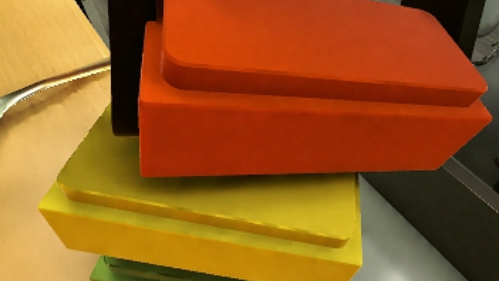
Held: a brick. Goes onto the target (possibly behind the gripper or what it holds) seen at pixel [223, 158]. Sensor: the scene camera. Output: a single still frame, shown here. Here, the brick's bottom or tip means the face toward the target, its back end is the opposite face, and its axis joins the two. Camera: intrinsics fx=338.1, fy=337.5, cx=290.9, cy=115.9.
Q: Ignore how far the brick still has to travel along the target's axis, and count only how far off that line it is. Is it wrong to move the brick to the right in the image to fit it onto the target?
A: Yes

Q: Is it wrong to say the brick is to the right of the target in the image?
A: No

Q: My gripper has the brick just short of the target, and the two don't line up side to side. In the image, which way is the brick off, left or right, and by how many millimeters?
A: Right, 14.5 mm

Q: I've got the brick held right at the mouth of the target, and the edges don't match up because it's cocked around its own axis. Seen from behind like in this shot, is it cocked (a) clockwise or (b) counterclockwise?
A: b

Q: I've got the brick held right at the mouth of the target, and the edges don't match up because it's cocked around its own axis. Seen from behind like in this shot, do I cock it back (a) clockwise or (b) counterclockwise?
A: a

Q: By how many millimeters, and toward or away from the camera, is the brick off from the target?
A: 11.0 mm away from the camera.

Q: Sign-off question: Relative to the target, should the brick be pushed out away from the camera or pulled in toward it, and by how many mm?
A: In toward the camera, 11.0 mm

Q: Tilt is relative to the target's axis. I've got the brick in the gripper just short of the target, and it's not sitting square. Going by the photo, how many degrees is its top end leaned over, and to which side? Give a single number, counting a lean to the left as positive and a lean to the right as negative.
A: -8.0°
